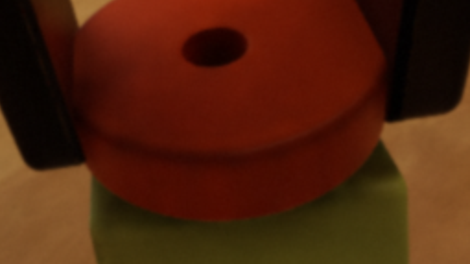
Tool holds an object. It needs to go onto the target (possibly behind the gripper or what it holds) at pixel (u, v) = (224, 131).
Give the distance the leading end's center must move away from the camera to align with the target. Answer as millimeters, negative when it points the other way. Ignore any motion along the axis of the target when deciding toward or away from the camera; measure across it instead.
0
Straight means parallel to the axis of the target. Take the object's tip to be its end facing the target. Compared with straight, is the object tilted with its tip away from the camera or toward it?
It's tilted with its tip away from the camera.
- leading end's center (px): [221, 110]
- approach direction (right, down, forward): [0.22, 0.82, 0.53]
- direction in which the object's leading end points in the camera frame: [0.23, 0.74, 0.63]
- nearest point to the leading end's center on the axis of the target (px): [222, 111]
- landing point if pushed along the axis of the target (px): [223, 130]
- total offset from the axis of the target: 0 mm
